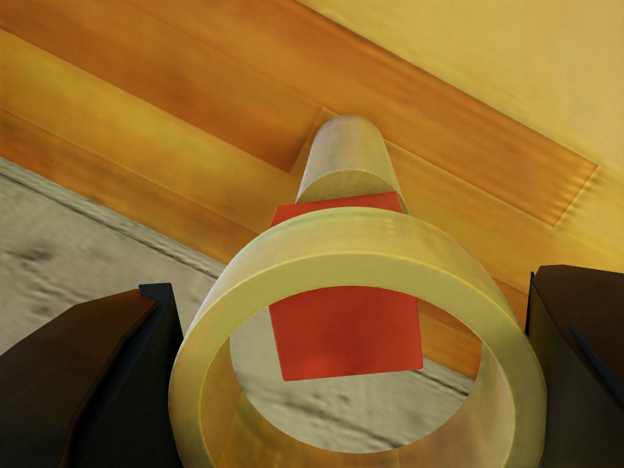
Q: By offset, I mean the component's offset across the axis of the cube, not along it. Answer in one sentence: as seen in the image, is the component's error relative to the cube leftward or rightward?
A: Its error is rightward.
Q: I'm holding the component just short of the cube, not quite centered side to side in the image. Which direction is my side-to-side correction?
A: Leftward.
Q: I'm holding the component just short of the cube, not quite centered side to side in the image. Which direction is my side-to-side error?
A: Rightward.
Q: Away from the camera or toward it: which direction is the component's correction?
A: Away from the camera.
